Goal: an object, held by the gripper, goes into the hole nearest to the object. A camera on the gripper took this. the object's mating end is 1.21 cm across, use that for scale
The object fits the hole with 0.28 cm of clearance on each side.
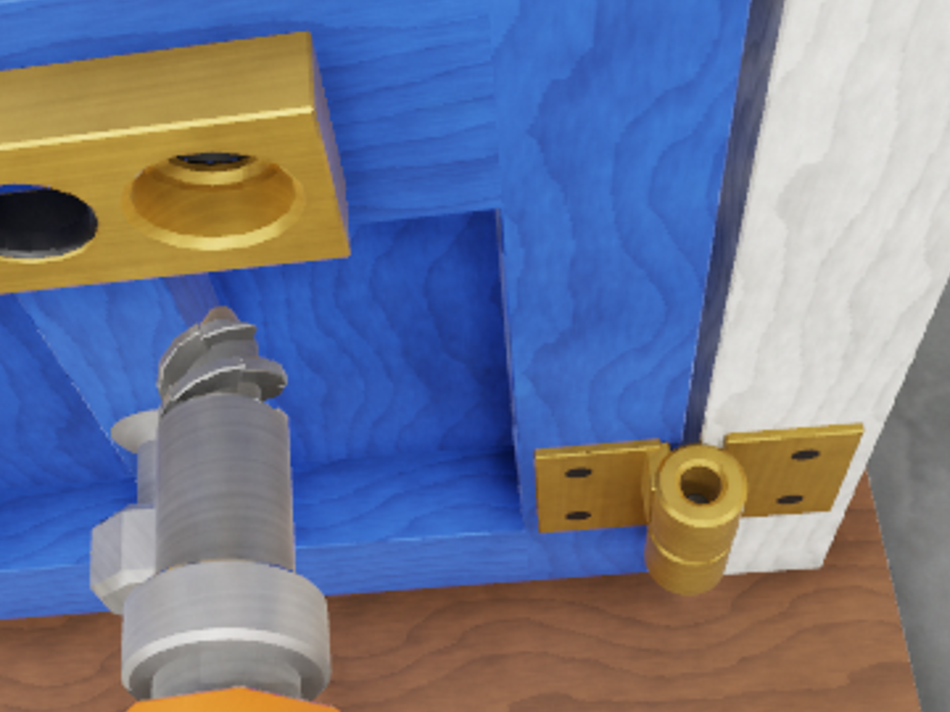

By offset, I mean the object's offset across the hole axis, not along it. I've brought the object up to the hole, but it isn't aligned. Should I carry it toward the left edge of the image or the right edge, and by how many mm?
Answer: The left edge, 1 mm
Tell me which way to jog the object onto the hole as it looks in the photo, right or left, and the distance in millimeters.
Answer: Left, 1 millimeter
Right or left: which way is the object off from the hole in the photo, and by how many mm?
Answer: Right, 1 mm
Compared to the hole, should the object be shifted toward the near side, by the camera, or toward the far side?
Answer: Toward the far side, 9 mm.
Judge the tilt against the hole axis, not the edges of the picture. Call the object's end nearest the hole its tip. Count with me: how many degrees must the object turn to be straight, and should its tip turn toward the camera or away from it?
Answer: 10 degrees, toward the camera.
